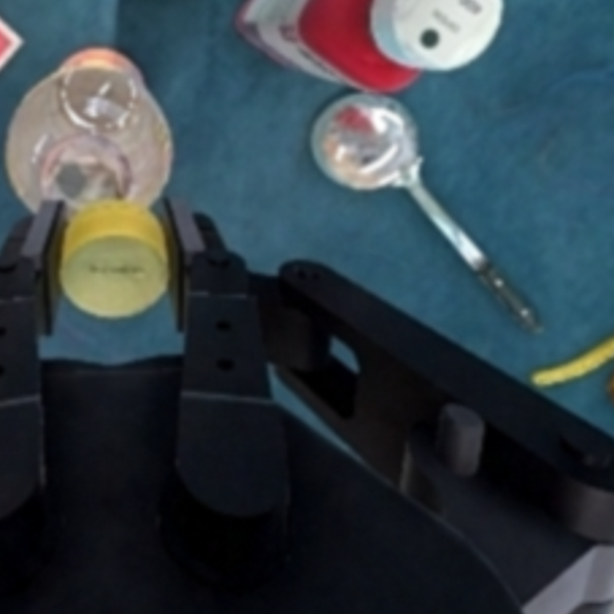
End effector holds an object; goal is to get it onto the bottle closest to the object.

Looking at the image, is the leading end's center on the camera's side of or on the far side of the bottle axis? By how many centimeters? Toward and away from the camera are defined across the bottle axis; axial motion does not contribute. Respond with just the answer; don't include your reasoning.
Far side, 1.2 cm

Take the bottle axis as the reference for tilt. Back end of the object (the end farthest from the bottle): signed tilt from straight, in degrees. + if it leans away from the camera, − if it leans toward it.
13°

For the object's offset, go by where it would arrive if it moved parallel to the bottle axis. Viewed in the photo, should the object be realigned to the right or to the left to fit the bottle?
Left

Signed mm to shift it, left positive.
11 mm
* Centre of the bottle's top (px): (82,194)
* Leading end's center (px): (114,239)
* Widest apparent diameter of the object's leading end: 98 px
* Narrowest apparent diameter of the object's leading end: 79 px
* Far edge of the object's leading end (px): (110,277)
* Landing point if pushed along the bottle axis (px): (114,232)
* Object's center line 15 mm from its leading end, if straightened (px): (114,262)
